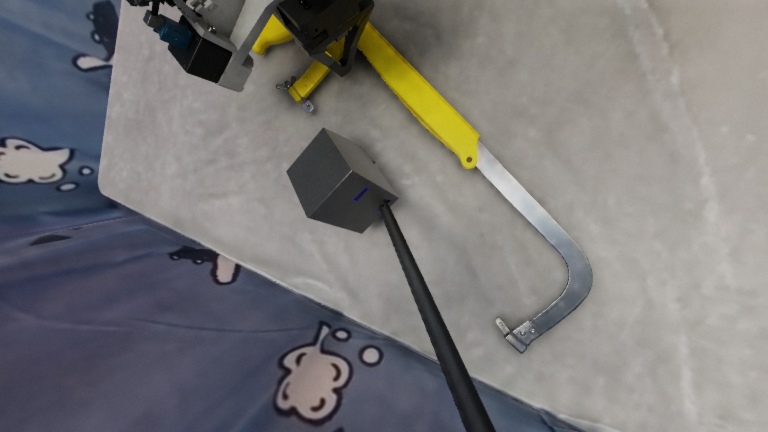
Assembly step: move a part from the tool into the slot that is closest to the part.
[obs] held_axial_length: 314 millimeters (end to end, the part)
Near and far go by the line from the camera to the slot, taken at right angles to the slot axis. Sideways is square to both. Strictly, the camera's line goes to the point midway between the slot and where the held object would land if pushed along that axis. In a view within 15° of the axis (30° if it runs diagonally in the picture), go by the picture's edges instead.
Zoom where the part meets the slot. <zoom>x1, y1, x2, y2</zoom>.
<zoom>330, 160, 430, 260</zoom>
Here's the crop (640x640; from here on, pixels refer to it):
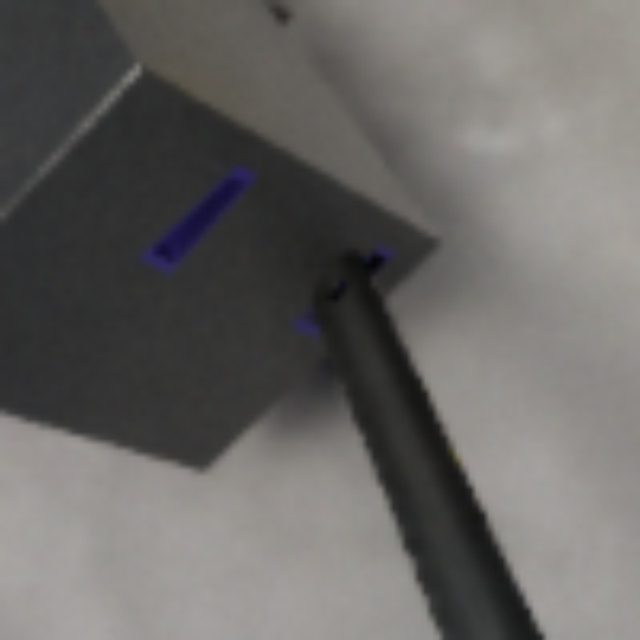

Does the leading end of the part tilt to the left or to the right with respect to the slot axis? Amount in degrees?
5° right

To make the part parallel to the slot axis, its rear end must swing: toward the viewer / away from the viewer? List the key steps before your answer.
If it were straight, the part would be seen about 56° from end-on
It's seen about 29° from end-on
Its rear end leans 56 - 29 = 27° toward the viewer, so its leading end points away from the viewer
So: away

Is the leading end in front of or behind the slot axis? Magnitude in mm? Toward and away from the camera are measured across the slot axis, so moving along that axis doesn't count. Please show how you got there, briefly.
Leading end at (330, 267), slot at (347, 291)
Gap along the axis ≈ 1.2 mm
Pushed straight in, it lands at (326, 261)
Its miss has a component of 36.2 px toward the viewer
Scale that way ≈ 3.98 px/mm
Offset = 36.2 / 3.98 = 9.1 mm
So: 9.1 mm in front
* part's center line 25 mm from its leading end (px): (369, 357)
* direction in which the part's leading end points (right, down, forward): [-0.20, -0.49, 0.85]
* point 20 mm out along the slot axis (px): (416, 392)
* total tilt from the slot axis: 27°
